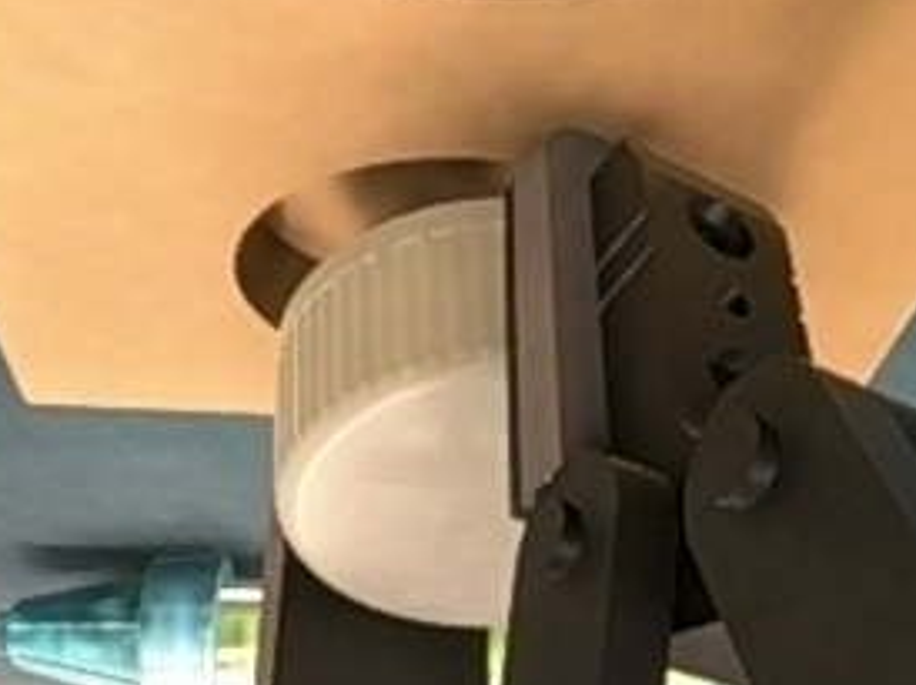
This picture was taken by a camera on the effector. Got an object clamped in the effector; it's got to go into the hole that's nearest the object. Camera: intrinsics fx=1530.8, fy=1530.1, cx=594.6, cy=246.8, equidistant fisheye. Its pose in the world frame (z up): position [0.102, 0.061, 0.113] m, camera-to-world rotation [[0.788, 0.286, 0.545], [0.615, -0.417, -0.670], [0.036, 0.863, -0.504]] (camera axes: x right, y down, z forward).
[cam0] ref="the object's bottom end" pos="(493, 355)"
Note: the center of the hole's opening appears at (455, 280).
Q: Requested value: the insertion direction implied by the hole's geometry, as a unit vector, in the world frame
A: [0.00, 0.00, -1.00]
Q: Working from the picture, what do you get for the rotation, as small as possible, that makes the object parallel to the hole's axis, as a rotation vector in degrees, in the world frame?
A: [14, 5, 0]
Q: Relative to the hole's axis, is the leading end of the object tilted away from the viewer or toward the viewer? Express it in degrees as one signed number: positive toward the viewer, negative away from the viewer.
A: -15.0
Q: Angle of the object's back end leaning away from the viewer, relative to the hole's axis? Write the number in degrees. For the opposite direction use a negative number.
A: -15.0
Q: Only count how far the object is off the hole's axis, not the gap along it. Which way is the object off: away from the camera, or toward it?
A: toward
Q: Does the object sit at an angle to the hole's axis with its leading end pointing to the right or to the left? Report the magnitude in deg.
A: 3.4° left
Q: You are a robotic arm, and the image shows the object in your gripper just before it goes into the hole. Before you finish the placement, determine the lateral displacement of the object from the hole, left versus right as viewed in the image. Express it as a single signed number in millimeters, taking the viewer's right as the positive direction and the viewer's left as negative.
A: +3.7 mm
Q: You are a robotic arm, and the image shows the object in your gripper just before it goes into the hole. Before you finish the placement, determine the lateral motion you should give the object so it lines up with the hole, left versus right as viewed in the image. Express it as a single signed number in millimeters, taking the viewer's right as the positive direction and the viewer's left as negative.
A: -3.7 mm
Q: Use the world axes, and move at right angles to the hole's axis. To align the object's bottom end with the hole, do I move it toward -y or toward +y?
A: -y
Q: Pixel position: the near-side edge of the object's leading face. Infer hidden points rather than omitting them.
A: (492, 196)
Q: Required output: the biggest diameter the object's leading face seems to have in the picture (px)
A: 431
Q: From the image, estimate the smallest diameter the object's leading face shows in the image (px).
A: 284
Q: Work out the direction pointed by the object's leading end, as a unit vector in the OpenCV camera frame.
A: [-0.11, -0.70, 0.70]
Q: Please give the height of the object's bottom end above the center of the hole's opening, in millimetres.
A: 8.8
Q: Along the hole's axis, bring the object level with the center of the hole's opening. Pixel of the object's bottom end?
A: (493, 274)
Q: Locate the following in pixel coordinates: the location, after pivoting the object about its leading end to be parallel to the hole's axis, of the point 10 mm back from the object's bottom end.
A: (494, 452)
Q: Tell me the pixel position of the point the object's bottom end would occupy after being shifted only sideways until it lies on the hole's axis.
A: (454, 360)
